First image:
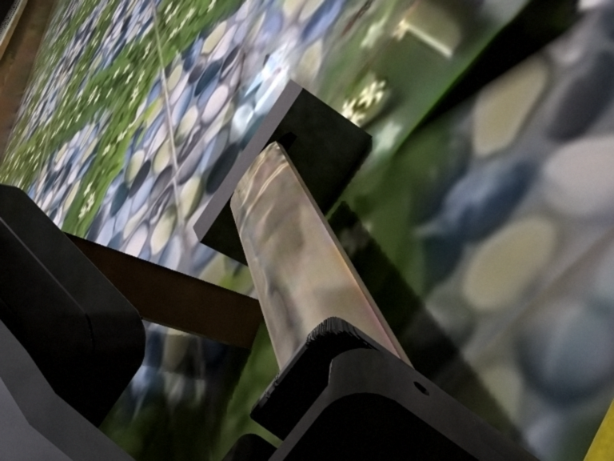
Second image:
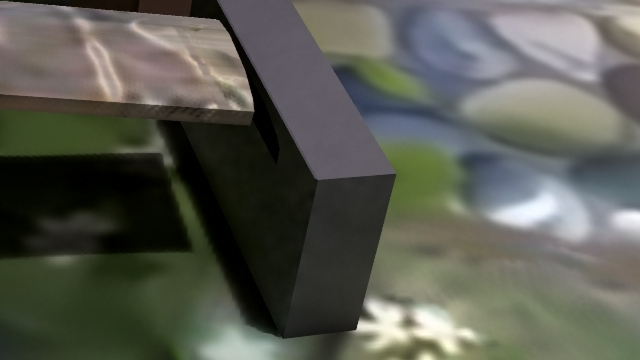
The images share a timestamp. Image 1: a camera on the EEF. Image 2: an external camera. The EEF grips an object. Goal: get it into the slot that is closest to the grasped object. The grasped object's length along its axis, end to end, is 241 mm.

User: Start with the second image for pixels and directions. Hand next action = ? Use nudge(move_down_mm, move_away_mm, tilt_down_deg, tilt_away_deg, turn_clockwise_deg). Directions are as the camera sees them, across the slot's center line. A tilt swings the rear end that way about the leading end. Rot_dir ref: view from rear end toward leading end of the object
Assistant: nudge(10.1, -2.4, 7, 0, 0)
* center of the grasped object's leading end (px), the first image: [253, 174]
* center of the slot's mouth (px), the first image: [267, 166]
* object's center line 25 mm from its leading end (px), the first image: [259, 189]
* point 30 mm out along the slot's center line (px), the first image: [283, 183]
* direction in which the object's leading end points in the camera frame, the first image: [-0.21, -0.41, 0.89]
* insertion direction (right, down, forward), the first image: [-0.33, -0.41, 0.85]
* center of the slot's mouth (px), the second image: [252, 99]
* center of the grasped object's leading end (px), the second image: [233, 64]
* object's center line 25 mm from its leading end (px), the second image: [148, 58]
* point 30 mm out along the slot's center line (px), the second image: [149, 105]
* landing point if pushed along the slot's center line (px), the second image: [247, 64]
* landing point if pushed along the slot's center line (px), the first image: [251, 171]
